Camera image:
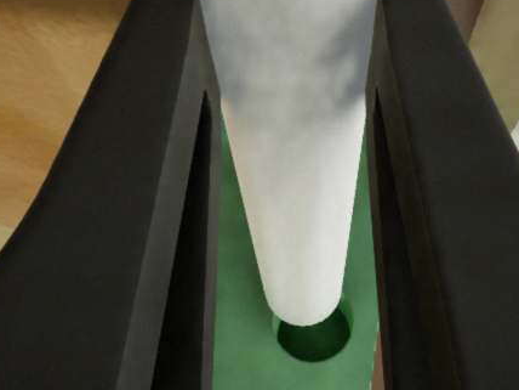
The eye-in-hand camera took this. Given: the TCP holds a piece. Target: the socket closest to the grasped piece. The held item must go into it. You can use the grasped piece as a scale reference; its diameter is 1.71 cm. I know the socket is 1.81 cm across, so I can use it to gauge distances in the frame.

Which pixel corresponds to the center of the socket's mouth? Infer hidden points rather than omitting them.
[313, 320]
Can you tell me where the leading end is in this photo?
[303, 287]
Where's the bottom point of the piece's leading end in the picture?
[302, 326]
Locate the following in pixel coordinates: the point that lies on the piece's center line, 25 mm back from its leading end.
[301, 258]
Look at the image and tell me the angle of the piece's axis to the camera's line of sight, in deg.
13°
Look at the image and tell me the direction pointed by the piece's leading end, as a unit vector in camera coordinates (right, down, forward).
[-0.02, 0.41, 0.91]
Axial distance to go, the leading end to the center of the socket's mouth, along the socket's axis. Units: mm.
Hard to tell when looking along the axis: probably 0 to 14 mm. A side view would help.
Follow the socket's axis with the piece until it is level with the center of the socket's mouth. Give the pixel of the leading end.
[303, 290]
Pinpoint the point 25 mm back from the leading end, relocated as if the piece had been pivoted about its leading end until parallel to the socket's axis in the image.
[300, 260]
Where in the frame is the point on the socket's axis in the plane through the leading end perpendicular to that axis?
[312, 317]
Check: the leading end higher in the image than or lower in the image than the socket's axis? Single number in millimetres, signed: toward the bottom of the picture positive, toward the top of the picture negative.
-7
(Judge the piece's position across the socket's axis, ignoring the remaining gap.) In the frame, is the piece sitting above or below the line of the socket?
Above
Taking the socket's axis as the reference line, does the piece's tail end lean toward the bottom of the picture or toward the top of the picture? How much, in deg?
Up, 1°
